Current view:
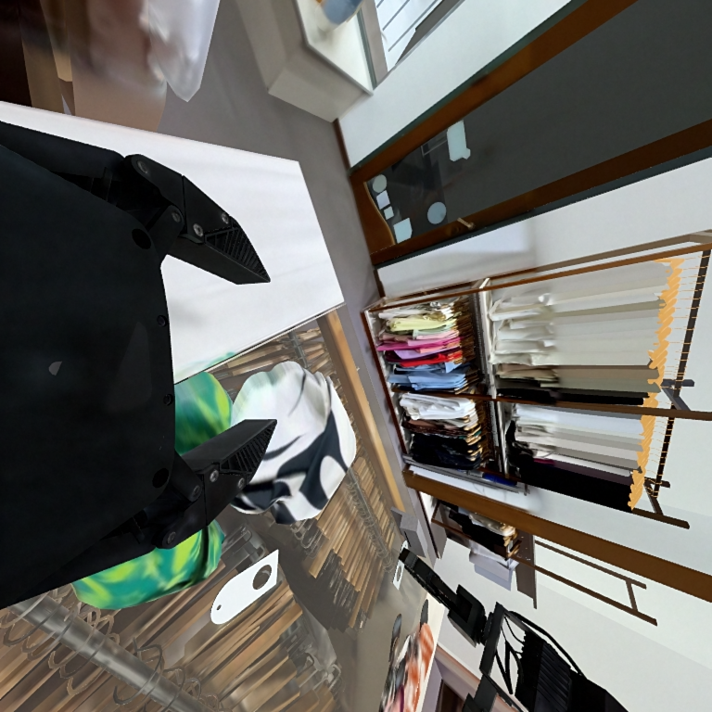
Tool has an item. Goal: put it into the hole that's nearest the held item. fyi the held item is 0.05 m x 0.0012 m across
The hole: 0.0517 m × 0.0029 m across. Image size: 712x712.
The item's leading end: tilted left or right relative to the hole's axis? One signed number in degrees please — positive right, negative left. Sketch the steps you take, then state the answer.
Leading end at (406, 541)
50 mm back along its center line: (400, 565)
If it were straight, that would be at (402, 565)
The difference has a component of 1.8 px left
At about 0.47 px/mm, that's 1.8 / 0.47 = 3.8 mm
Its back end leans asin(3.8 / 50) = 4° that way, so its leading end points right
So: +4
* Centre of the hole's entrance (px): (407, 539)
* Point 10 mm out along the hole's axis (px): (406, 543)
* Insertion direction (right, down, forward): [0.38, -0.44, 0.81]
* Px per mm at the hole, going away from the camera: 0.2
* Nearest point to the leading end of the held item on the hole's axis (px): (407, 540)
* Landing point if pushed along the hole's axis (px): (406, 540)
